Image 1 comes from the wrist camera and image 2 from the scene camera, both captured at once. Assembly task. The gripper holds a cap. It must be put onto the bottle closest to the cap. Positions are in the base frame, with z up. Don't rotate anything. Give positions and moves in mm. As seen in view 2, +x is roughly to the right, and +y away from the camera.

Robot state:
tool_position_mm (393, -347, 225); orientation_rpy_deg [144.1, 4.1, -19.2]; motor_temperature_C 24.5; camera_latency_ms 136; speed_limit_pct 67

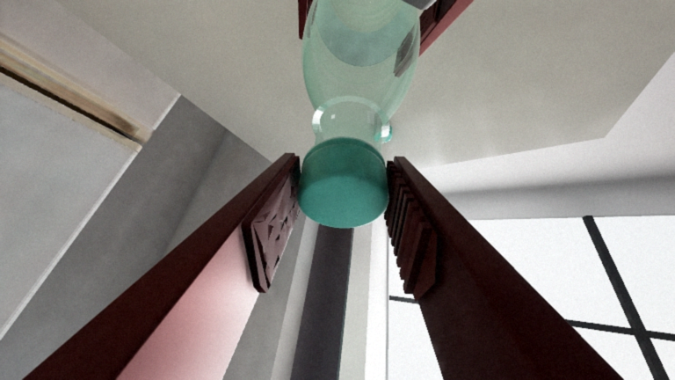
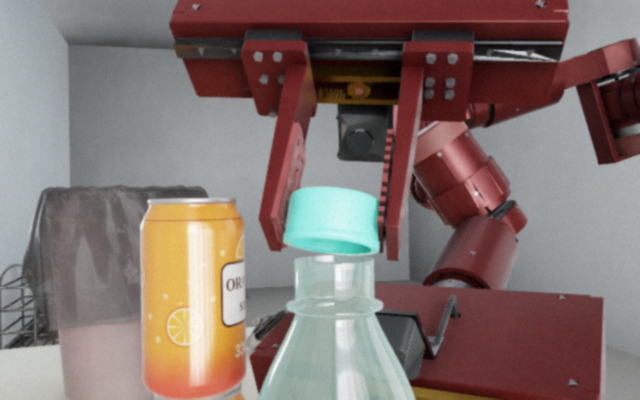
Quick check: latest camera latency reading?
136 ms

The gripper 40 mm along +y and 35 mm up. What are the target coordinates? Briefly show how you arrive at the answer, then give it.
Now at (393, -347, 225)
Move by (0, 40, 35)
x: 393 + 0 = 393
y: -347 + 40 = -307
z: 225 + 35 = 260
=> (393, -307, 260)
